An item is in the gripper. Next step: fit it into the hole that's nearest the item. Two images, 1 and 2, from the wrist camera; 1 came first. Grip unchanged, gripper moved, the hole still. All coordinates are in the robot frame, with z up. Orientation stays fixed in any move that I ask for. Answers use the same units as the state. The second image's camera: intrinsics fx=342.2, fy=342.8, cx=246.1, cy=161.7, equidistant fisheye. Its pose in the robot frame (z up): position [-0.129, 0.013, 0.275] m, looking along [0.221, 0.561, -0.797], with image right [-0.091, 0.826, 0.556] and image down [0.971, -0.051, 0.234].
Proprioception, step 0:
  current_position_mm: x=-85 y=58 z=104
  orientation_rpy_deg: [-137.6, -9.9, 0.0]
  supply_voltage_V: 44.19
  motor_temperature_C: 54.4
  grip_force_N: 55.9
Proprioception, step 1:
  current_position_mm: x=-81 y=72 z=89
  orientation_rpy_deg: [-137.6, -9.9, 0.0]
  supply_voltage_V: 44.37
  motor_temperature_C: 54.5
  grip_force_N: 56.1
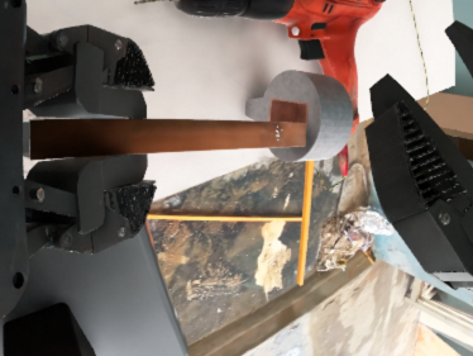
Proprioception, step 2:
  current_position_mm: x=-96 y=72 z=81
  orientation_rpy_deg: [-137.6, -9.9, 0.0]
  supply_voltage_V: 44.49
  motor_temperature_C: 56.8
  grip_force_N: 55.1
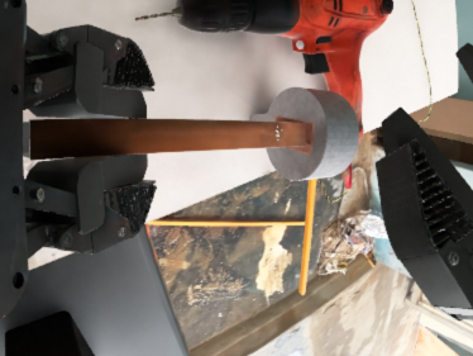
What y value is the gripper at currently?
72 mm
